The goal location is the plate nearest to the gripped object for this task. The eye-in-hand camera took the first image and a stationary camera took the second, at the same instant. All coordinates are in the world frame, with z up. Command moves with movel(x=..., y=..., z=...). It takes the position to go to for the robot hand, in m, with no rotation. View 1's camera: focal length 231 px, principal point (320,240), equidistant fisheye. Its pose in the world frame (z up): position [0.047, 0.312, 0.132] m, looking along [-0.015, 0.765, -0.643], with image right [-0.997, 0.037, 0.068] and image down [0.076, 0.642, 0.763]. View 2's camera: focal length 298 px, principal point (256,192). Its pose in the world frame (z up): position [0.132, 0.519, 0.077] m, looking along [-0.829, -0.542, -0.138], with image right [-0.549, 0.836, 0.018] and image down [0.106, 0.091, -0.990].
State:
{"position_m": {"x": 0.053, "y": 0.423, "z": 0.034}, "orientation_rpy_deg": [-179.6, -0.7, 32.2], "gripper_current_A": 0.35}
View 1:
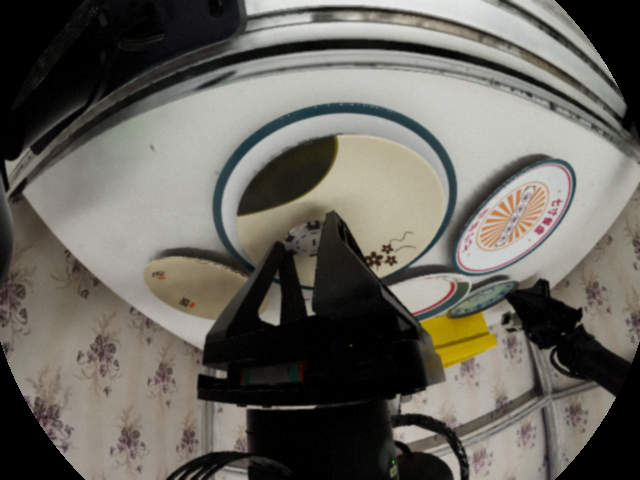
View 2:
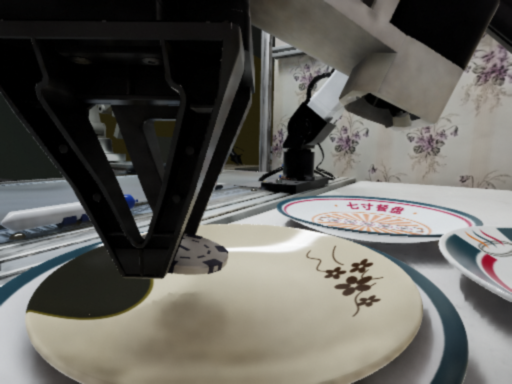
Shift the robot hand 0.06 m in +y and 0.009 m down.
movel(x=0.053, y=0.483, z=0.025)
